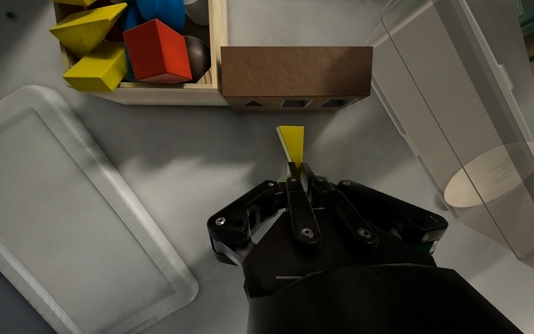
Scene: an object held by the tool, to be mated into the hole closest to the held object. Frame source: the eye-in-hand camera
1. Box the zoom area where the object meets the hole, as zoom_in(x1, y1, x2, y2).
zoom_in(220, 70, 330, 180)
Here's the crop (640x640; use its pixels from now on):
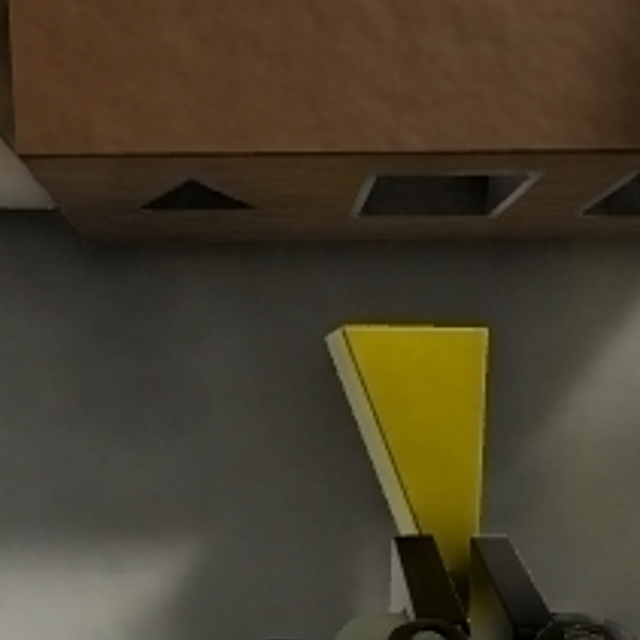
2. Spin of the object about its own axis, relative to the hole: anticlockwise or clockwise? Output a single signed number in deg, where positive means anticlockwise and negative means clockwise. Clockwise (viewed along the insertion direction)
-1
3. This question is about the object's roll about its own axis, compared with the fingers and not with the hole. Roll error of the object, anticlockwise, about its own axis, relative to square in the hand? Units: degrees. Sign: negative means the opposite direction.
-3
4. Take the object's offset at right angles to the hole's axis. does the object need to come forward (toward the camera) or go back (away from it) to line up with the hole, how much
back, 5.6 mm
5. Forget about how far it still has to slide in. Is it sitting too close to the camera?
Yes
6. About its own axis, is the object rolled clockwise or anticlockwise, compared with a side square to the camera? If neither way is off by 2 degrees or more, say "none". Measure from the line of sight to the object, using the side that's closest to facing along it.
Clockwise
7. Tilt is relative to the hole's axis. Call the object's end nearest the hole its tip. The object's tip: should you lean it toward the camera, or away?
away
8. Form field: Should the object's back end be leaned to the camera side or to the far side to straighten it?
The back end should be leaned 2° to the camera side.
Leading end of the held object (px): [400, 332]
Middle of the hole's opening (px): [437, 197]
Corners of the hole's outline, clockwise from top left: [378, 175], [533, 174], [487, 216], [356, 217]
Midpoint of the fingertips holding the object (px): [445, 585]
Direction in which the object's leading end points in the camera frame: [0.01, -0.98, -0.18]
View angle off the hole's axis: 76 degrees
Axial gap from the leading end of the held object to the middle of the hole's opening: 24.9 mm
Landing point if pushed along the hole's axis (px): [400, 191]
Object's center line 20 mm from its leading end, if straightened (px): [400, 441]
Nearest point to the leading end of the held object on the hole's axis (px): [437, 334]
